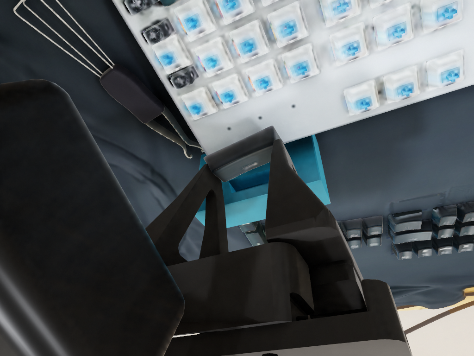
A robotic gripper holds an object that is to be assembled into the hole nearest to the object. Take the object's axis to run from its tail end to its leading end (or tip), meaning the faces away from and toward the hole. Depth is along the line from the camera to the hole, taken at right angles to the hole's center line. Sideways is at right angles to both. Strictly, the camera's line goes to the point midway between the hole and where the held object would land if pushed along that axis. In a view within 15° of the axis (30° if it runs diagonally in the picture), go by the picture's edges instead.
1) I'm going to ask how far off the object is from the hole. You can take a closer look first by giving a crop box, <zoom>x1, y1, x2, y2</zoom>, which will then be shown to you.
<zoom>190, 110, 340, 260</zoom>
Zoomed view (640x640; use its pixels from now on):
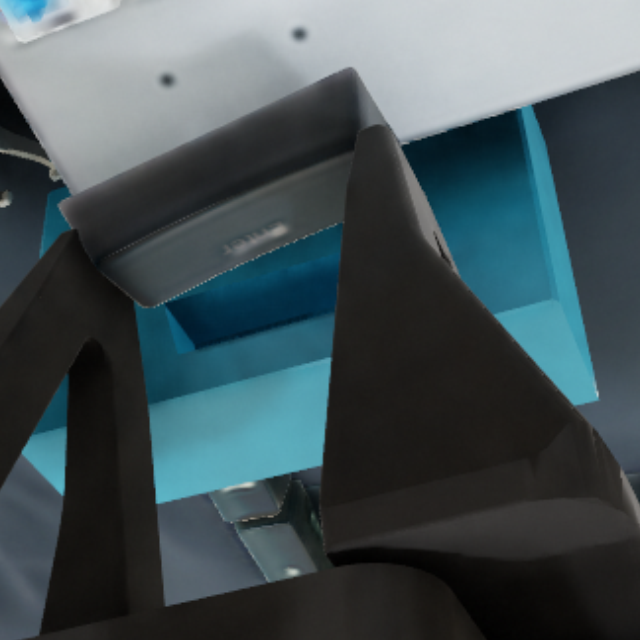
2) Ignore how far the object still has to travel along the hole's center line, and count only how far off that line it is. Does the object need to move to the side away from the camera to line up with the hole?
Yes
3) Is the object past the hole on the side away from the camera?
No
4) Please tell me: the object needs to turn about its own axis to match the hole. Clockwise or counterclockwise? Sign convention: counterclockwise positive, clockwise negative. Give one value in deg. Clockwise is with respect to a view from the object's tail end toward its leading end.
-7
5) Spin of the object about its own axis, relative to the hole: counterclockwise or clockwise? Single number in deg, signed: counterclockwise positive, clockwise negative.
7
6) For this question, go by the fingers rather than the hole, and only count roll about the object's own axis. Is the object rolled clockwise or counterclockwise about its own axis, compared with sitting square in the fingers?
counterclockwise
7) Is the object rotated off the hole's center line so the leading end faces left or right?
right
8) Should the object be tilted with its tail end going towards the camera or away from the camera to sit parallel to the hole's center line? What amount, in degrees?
10 degrees away
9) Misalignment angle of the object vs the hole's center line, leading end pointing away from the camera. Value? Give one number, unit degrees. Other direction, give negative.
10
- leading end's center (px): (264, 235)
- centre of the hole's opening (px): (297, 292)
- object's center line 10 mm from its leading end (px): (233, 198)
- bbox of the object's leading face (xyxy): [125, 154, 402, 312]
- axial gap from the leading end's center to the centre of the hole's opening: 18 mm
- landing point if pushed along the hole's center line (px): (314, 316)
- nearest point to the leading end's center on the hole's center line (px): (247, 212)
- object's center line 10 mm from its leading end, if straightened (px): (234, 186)
